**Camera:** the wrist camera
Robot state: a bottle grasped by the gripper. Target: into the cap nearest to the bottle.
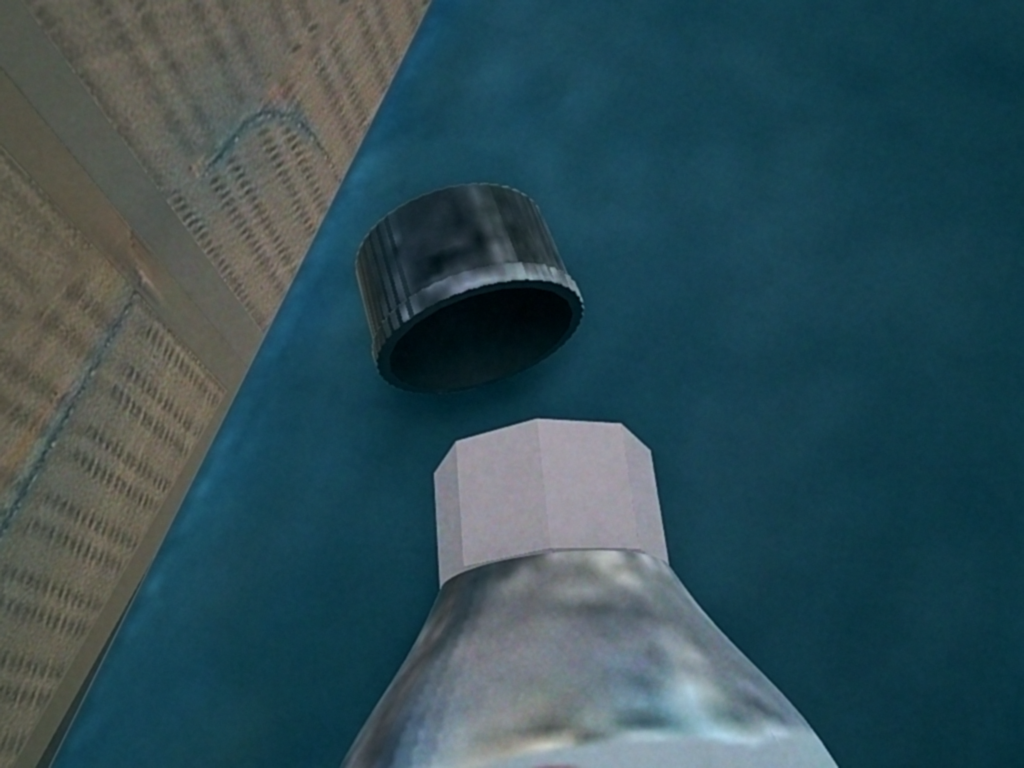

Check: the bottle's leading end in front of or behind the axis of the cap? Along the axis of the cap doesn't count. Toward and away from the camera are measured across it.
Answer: In front
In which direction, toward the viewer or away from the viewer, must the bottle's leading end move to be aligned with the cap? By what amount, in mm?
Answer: Away, 14 mm
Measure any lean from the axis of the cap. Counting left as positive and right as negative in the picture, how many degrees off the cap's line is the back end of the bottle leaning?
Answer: 12°
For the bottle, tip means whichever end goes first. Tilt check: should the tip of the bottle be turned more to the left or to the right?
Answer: left
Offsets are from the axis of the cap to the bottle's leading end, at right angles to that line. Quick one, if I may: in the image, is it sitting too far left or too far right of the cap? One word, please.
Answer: right
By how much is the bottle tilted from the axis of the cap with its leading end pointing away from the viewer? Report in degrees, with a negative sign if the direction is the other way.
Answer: 2
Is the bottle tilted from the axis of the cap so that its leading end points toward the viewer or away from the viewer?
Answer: Away
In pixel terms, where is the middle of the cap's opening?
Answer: (482, 341)
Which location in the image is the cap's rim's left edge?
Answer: (391, 372)
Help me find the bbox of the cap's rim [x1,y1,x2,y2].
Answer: [390, 286, 571, 389]
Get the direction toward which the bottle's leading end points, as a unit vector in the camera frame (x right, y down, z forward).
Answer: [-0.09, -0.90, 0.43]
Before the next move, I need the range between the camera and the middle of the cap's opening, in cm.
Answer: 14.4 cm
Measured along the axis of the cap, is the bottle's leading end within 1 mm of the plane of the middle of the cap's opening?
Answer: No
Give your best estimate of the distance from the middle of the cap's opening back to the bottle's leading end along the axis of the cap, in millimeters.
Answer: 26 mm
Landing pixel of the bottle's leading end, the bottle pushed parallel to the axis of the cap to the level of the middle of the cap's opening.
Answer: (483, 294)
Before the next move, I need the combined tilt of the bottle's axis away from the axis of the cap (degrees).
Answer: 13°
